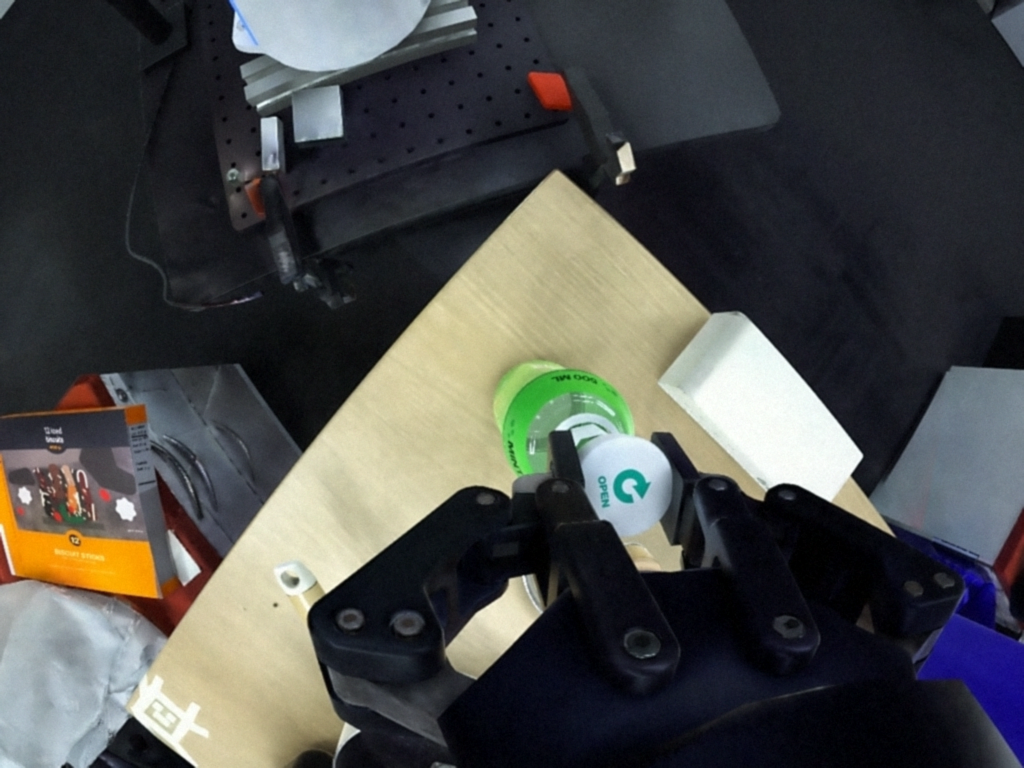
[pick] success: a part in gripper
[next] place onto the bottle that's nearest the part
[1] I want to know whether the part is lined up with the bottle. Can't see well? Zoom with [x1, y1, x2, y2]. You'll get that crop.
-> [500, 400, 660, 560]
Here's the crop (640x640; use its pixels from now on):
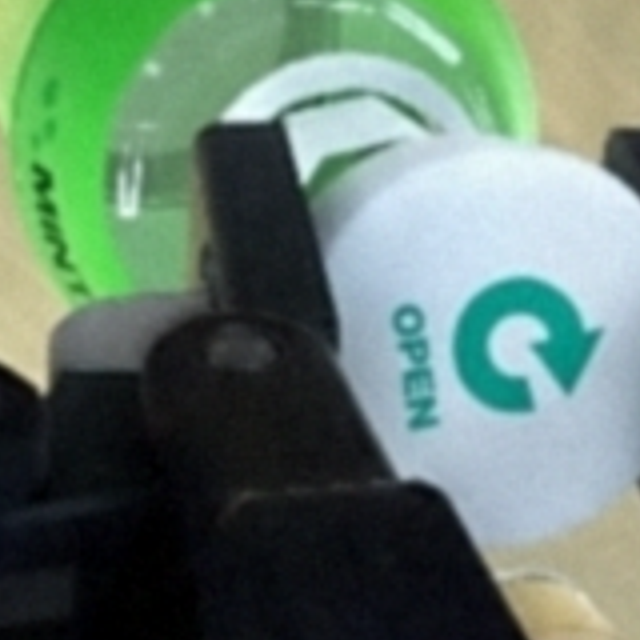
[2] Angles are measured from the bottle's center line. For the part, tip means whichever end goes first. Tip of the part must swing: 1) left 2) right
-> 1
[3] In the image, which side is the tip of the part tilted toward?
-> Right
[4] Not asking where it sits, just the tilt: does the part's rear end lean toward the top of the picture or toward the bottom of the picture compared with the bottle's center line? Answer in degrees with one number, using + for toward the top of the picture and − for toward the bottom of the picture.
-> +9
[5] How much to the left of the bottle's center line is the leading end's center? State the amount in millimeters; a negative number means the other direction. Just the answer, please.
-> +1.9
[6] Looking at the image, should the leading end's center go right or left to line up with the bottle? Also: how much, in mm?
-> 1.9 mm right
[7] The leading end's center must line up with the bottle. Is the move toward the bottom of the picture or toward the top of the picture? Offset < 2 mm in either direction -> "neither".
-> neither
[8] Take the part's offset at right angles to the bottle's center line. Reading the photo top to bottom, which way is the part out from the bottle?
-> Toward the top
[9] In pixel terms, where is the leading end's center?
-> (449, 316)
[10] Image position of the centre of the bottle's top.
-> (384, 248)
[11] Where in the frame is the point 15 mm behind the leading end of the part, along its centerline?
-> (488, 337)
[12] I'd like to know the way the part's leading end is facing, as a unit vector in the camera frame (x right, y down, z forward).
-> [0.00, 0.08, 1.00]
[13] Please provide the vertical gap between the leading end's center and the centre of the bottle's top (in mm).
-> 31.7
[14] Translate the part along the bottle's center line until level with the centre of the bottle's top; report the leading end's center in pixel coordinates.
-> (365, 234)
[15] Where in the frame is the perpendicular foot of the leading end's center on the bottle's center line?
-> (471, 332)
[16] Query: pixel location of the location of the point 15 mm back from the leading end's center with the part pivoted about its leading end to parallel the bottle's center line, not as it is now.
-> (500, 366)
